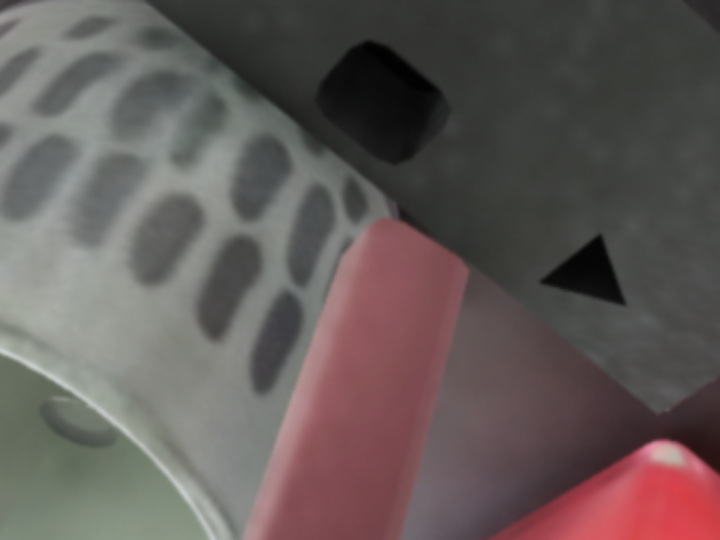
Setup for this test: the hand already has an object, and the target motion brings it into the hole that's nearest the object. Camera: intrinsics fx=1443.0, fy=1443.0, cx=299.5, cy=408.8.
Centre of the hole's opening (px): (382, 104)
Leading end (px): (403, 270)
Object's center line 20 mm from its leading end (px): (374, 365)
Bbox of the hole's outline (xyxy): [317, 40, 448, 165]
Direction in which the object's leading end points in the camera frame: [0.24, -0.70, 0.67]
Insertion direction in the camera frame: [0.30, -0.67, 0.69]
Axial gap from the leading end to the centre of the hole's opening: 2.70 cm
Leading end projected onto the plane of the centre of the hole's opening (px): (445, 167)
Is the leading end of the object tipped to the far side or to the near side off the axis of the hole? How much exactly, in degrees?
0.8° to the near side
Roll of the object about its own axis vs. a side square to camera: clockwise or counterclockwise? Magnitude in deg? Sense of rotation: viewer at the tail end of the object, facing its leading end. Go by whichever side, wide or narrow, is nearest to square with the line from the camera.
19.8° clockwise
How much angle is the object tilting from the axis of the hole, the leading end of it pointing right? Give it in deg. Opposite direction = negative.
-3.7
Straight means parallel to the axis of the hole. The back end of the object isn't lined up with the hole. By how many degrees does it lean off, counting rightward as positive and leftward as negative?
+3.7°
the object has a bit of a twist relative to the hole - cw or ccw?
ccw
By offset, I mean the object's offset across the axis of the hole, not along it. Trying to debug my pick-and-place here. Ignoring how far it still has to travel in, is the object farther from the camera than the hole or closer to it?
Farther
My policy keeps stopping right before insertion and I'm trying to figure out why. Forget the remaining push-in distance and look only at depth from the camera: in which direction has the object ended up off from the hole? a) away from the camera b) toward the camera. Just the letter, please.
a
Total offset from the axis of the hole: 1.42 cm
